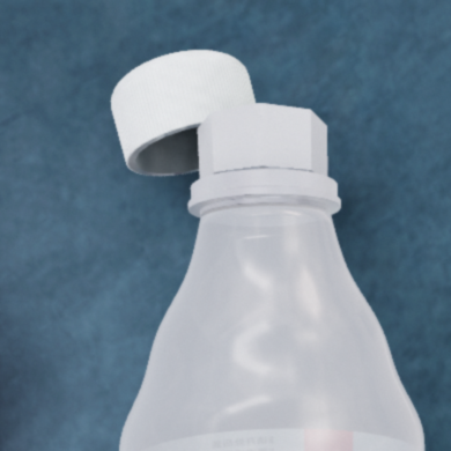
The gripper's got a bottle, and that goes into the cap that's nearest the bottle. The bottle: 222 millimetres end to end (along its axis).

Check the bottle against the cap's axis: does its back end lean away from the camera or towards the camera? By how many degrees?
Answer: Away, 1 degree
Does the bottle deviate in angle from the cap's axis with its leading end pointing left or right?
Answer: Right
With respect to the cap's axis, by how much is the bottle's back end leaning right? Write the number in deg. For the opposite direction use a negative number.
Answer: -13
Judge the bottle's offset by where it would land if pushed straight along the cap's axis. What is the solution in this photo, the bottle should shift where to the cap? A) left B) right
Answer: A
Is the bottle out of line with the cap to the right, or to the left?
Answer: right
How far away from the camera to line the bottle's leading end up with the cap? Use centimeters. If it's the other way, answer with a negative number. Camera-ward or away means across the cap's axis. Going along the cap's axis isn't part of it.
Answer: 1.34
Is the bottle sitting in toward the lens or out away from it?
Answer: in
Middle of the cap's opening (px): [195, 150]
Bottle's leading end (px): [262, 126]
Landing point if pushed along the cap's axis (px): [258, 111]
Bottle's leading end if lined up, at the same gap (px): [199, 164]
